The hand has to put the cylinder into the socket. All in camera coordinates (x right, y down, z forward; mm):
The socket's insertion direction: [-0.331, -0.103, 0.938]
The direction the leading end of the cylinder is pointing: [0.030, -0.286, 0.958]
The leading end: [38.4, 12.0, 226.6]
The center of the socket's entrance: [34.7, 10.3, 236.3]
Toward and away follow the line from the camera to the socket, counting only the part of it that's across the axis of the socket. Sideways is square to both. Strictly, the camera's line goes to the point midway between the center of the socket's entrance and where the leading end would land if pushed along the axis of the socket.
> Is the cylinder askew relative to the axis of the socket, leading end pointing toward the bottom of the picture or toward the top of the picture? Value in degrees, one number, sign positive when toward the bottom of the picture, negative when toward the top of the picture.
-16
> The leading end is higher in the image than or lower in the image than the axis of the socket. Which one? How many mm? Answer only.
Lower, 0.5 mm
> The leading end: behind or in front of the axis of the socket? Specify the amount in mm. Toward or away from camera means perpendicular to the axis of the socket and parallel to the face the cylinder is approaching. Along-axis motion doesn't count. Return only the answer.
Behind, 0.5 mm
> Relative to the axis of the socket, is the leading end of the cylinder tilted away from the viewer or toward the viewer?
Away
